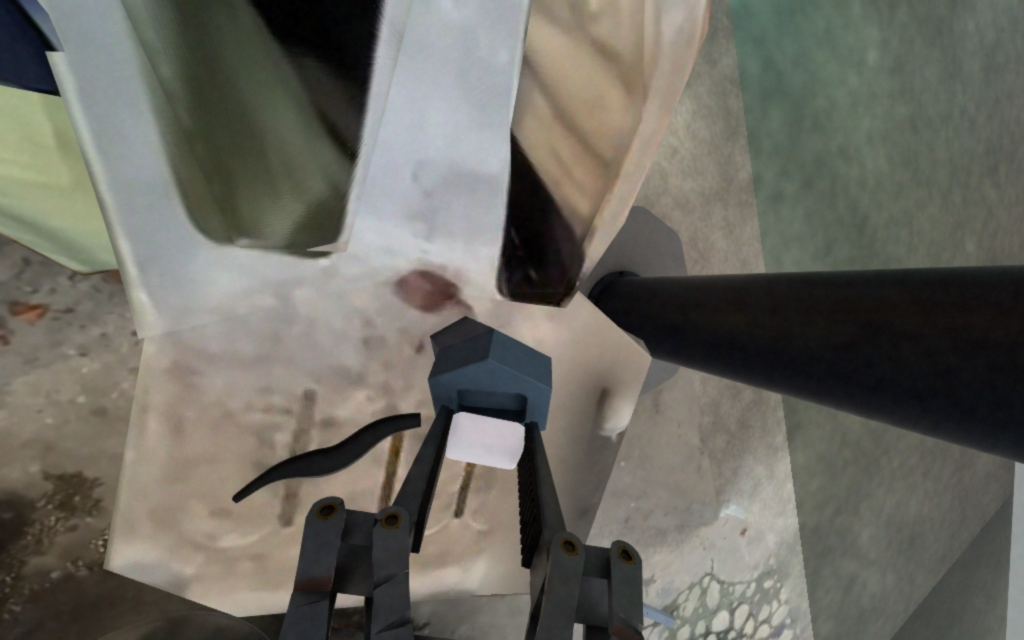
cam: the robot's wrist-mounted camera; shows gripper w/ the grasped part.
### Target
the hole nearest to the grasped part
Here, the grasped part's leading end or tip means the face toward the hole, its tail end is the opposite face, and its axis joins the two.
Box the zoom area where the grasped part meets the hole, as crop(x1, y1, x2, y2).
crop(430, 360, 570, 500)
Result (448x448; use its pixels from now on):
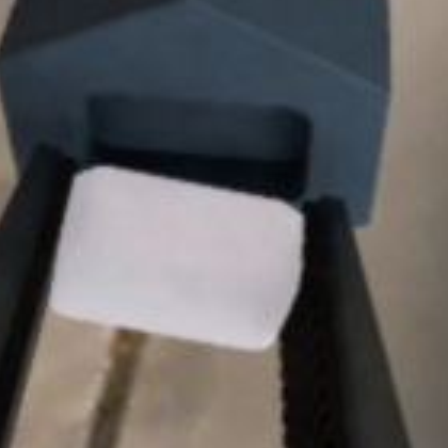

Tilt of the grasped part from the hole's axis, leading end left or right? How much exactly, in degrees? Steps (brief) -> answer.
Leading end at (182, 216)
10 mm back along its center line: (175, 269)
If it were straight, that would be at (174, 269)
The difference has a component of 0.9 px right
At about 6.02 px/mm, that's 0.9 / 6.02 = 0.1 mm
Its tail end leans asin(0.1 / 10) = 1° that way, so its leading end points left
Answer: left, 1°

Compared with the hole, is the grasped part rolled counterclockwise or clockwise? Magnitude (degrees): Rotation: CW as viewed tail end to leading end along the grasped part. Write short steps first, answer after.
Across its leading end, its midline runs from (77, 195) to (285, 236)
Matched to the hole, that would run from (77, 208) to (289, 223)
So it's rolled about 12° clockwise
Answer: clockwise, 12°

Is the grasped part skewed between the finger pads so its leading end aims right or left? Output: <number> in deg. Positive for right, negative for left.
0

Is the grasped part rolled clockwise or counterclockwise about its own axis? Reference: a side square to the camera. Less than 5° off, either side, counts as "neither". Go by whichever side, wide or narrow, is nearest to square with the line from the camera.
clockwise

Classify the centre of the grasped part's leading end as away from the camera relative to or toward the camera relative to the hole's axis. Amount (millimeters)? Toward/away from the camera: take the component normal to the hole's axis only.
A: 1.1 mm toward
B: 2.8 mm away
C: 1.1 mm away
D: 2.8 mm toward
B

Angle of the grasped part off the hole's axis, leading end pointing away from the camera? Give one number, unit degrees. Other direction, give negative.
0

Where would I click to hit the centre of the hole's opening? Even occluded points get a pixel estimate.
(191, 150)

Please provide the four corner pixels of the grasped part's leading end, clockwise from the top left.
(86, 156), (302, 199), (270, 269), (70, 231)

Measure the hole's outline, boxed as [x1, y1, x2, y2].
[66, 89, 314, 206]

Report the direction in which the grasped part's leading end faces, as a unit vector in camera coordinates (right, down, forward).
[0.06, -0.62, 0.78]

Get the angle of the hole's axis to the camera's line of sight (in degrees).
55°

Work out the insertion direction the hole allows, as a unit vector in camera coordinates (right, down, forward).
[0.08, -0.62, 0.78]

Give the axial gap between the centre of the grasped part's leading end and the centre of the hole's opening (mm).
11.6 mm

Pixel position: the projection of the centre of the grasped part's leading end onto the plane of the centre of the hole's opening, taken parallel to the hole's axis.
(191, 159)
